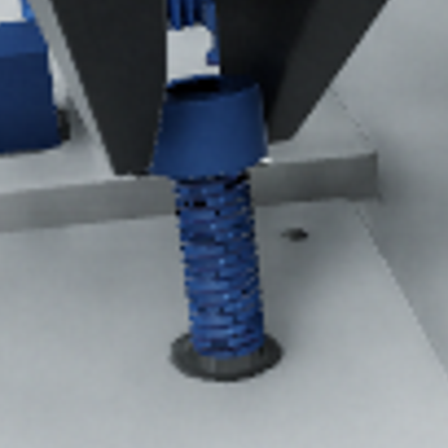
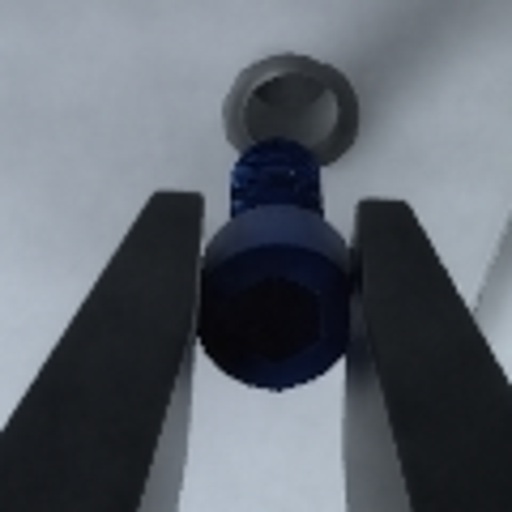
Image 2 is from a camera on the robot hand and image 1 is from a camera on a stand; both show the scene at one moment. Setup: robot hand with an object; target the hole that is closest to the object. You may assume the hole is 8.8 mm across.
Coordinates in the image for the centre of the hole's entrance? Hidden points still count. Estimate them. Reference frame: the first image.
x=224, y=352

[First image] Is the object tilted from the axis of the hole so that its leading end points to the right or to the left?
Right

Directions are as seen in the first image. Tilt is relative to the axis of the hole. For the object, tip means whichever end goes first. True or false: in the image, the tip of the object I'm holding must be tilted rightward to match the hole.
False

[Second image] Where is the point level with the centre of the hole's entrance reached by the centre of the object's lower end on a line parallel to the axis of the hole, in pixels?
x=275, y=156

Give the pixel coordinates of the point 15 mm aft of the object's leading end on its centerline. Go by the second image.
x=275, y=244

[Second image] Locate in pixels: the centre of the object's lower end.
x=275, y=176

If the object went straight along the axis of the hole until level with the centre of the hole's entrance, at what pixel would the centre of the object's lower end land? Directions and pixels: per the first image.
x=229, y=373

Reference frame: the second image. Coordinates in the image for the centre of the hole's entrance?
x=291, y=115

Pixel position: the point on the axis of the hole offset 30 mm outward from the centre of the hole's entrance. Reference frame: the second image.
x=298, y=296

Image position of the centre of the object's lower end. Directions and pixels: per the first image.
x=228, y=343

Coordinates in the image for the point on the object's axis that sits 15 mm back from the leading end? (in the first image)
x=212, y=210

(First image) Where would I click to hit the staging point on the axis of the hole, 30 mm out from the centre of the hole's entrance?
x=209, y=98

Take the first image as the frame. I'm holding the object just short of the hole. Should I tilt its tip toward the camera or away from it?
Away from the camera.

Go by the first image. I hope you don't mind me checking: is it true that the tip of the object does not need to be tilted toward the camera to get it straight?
Yes

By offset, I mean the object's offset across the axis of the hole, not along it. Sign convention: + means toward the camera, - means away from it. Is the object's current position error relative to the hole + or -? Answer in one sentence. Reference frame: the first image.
The error is +.

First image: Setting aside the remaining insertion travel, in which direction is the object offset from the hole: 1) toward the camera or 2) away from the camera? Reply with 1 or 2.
1
